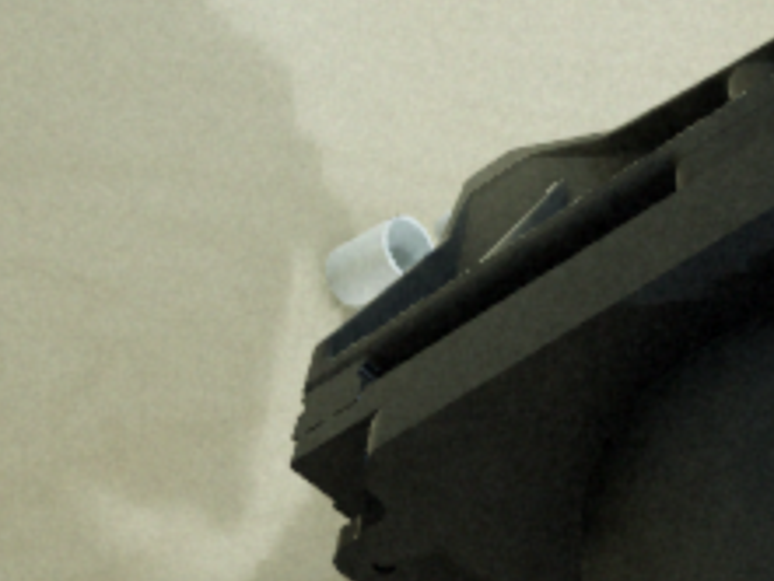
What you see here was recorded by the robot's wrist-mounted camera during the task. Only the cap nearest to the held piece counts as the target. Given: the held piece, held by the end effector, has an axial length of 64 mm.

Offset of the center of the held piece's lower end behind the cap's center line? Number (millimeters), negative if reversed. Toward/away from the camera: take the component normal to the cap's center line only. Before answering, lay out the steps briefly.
Leading end at (445, 232), cap at (410, 248)
Gap along the axis ≈ 15.5 mm
Pushed straight in, it lands at (390, 257)
Its miss has a component of 22.1 px toward the viewer
Scale that way ≈ 3.19 px/mm
Offset = 22.1 / 3.19 = 6.9 mm
Answer: -6.9
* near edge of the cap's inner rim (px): (391, 257)
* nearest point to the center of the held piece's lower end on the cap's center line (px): (464, 223)
